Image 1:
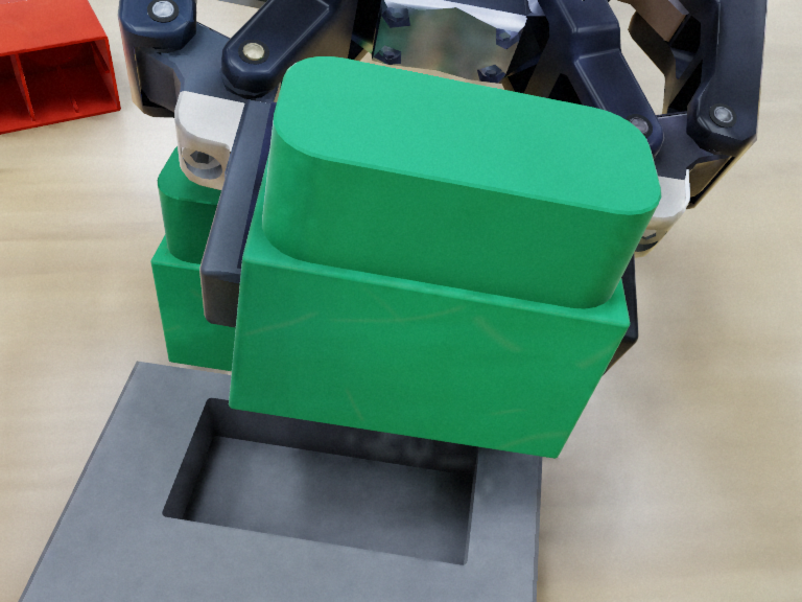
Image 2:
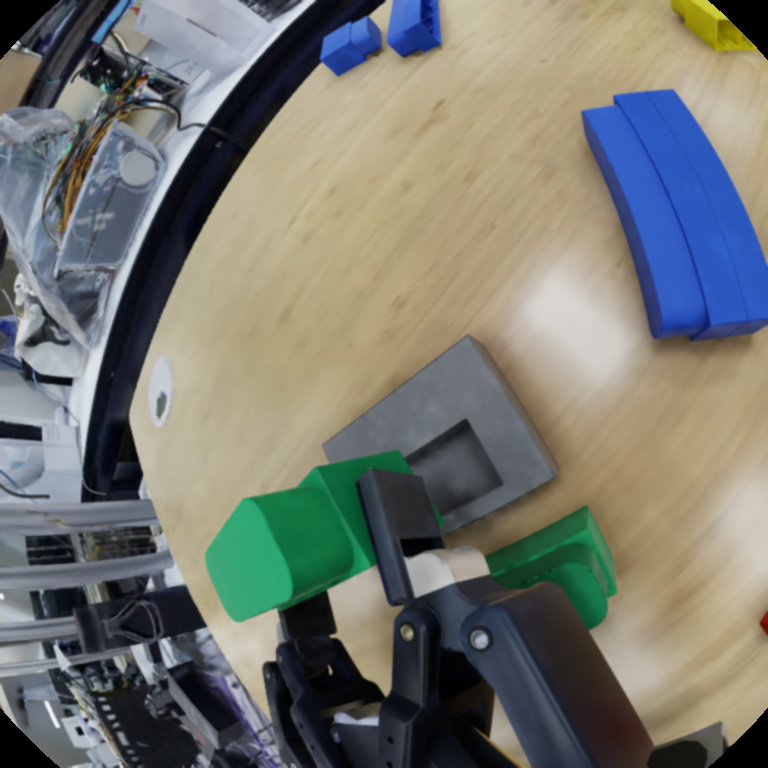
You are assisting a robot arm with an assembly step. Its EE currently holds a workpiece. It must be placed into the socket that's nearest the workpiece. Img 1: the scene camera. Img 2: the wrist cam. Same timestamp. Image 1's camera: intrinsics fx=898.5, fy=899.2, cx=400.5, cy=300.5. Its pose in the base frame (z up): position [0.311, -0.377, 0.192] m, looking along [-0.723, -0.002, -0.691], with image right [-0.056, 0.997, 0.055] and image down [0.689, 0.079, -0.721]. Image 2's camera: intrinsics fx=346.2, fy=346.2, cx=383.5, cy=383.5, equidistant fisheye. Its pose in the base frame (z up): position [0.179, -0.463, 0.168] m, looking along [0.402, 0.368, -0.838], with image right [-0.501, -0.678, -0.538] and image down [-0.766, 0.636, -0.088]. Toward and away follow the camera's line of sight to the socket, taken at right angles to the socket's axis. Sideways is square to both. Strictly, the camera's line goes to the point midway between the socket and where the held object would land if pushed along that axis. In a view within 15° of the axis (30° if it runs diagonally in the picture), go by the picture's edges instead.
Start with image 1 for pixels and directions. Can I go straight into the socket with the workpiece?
Not yet. Swing the workpiece's back end 8 degrees left, pivoting on its leading end. Twist it 6 degrees clockwise, as seen from its back end. Shift the workpiece 14 mm left and 3 mm to the near side. Then guide it straight in.

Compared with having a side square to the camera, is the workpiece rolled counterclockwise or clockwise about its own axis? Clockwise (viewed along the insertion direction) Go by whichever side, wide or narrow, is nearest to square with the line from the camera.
Counterclockwise
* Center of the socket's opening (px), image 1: x=328, y=475
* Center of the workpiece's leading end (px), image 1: x=400, y=371
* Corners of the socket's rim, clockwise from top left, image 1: x=207, y=397, x=480, y=438, x=466, y=566, x=160, y=516
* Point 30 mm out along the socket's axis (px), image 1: x=328, y=386
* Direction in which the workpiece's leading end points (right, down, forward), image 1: [-0.19, 0.69, 0.69]
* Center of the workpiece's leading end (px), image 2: x=369, y=523
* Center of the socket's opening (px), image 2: x=426, y=485
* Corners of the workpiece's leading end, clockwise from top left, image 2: x=314, y=520, x=398, y=448, x=446, y=523, x=347, y=579
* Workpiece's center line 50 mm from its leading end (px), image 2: x=260, y=564
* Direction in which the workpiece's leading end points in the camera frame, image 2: [0.63, 0.01, 0.78]
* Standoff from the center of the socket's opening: 32 mm
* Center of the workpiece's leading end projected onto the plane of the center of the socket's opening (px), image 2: x=408, y=506
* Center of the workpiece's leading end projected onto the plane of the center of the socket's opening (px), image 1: x=392, y=467

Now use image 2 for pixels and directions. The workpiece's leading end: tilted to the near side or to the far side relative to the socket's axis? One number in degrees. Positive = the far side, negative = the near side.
-8

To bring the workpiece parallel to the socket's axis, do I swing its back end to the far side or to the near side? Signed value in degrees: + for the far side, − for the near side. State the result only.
-8
